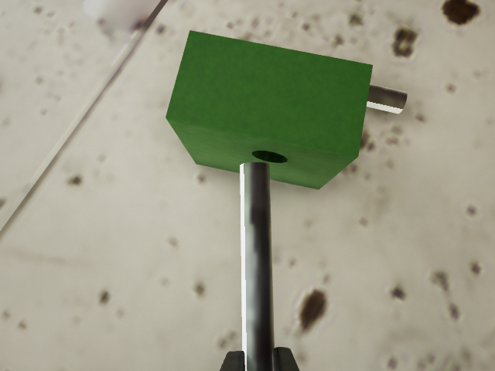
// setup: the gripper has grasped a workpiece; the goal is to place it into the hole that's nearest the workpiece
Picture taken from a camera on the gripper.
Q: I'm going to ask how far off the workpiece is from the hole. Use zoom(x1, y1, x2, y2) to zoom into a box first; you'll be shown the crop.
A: zoom(170, 120, 340, 290)
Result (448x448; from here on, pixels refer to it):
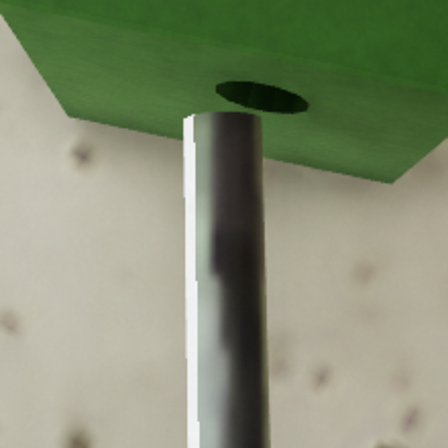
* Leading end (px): [222, 120]
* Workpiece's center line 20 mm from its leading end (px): [226, 294]
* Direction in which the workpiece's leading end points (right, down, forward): [-0.02, -0.99, 0.17]
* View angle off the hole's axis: 74 degrees
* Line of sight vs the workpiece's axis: 77 degrees
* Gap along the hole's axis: 0.0049 m
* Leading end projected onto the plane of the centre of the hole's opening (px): [231, 80]
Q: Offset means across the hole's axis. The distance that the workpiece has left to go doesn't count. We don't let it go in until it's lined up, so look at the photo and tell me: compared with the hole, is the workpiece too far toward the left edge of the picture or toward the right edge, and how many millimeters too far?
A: Toward the left edge, 4.0 mm
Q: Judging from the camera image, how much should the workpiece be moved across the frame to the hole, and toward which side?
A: 4.0 mm toward the right
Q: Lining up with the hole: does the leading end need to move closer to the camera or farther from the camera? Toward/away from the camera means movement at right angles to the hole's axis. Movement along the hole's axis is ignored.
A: Farther
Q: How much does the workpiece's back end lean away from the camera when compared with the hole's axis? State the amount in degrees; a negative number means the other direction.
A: 1
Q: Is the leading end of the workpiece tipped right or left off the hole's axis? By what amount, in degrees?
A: 13 degrees left
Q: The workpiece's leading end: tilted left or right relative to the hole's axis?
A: Left
